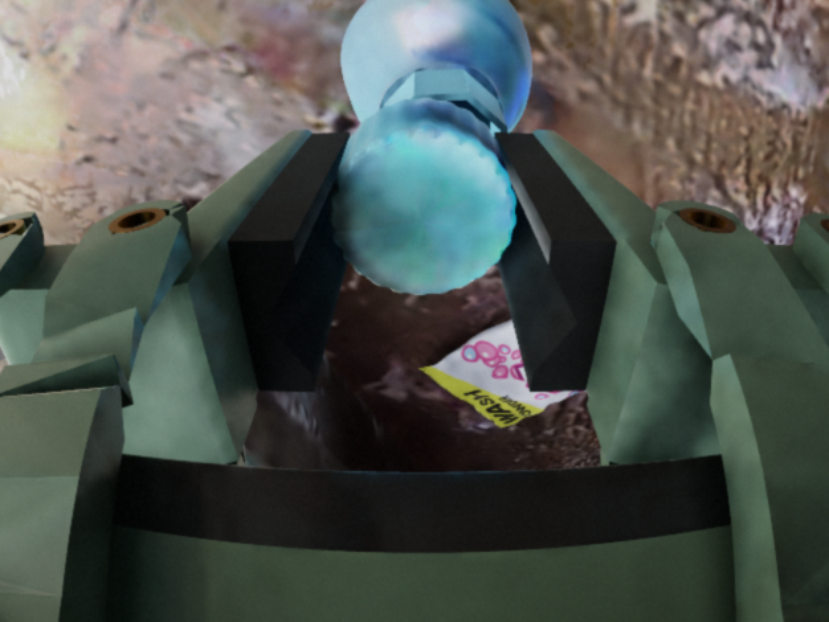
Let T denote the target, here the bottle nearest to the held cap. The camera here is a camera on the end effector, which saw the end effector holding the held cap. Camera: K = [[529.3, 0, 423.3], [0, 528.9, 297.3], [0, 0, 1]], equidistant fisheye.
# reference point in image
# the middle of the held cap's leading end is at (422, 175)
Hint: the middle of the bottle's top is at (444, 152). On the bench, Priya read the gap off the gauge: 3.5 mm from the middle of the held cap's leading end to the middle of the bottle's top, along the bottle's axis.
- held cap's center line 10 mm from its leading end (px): (422, 196)
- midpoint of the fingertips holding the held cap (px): (422, 185)
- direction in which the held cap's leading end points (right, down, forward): [0.00, -0.59, 0.81]
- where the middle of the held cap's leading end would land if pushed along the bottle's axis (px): (422, 166)
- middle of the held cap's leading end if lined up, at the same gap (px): (445, 160)

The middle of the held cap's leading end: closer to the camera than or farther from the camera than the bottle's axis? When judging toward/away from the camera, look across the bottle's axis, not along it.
farther

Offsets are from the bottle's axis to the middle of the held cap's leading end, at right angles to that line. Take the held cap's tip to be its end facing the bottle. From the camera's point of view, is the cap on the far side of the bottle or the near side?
The far side

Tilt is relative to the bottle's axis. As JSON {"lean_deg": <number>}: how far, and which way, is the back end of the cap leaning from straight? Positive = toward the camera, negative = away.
{"lean_deg": 5.4}

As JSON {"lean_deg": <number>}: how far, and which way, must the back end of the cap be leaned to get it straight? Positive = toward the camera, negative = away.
{"lean_deg": -5.4}
